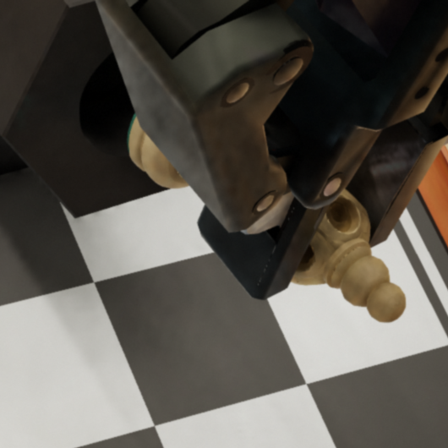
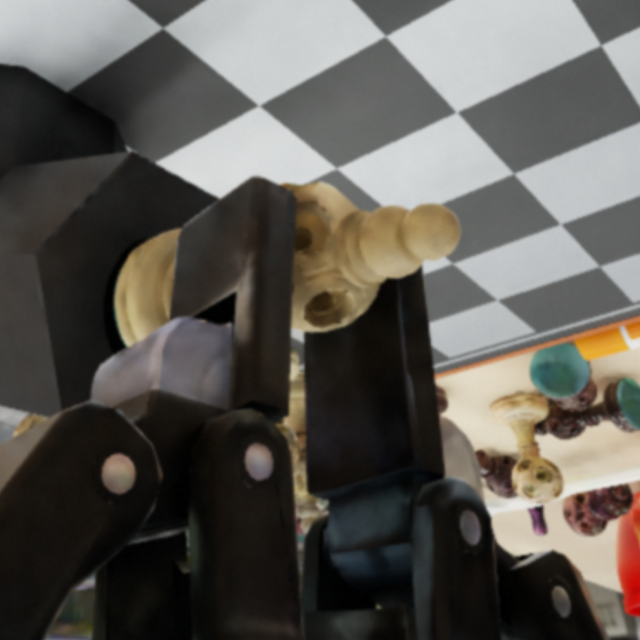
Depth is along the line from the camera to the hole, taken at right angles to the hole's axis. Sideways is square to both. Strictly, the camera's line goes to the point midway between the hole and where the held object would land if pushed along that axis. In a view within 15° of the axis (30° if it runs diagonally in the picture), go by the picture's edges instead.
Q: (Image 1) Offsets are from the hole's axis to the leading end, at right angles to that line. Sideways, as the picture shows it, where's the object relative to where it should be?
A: Too far right
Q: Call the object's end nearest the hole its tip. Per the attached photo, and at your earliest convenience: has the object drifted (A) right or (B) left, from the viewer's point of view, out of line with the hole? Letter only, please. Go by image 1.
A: A
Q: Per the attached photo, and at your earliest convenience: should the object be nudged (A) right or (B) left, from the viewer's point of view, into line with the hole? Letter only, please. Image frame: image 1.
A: B
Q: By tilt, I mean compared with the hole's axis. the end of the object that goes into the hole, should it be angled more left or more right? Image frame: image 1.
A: right
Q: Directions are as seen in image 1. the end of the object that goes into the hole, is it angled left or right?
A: left
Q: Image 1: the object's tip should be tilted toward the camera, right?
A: no
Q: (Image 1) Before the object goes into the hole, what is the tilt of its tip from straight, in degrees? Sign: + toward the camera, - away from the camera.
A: +15°
